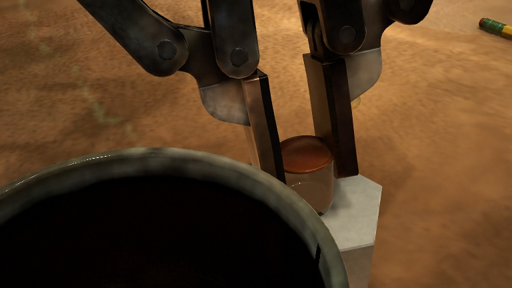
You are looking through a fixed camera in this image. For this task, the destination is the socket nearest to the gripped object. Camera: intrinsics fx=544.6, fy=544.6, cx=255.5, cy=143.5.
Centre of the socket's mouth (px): [302, 199]
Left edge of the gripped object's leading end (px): [278, 199]
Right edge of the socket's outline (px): [332, 201]
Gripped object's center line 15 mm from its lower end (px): [302, 162]
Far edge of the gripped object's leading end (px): [306, 181]
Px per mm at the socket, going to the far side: 1.9
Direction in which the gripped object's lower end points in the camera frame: [0.11, 0.83, 0.55]
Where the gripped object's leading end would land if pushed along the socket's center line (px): [305, 203]
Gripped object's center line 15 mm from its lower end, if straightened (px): [307, 162]
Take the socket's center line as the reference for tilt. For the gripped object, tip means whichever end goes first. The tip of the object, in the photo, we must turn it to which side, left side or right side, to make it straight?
left
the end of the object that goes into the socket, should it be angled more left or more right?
left
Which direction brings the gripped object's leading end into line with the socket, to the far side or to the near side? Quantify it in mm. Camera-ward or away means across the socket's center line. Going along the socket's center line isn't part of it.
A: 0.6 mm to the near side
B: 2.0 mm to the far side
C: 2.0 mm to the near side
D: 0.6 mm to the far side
B
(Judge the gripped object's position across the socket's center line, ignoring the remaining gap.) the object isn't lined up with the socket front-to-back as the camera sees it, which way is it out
forward, toward the camera
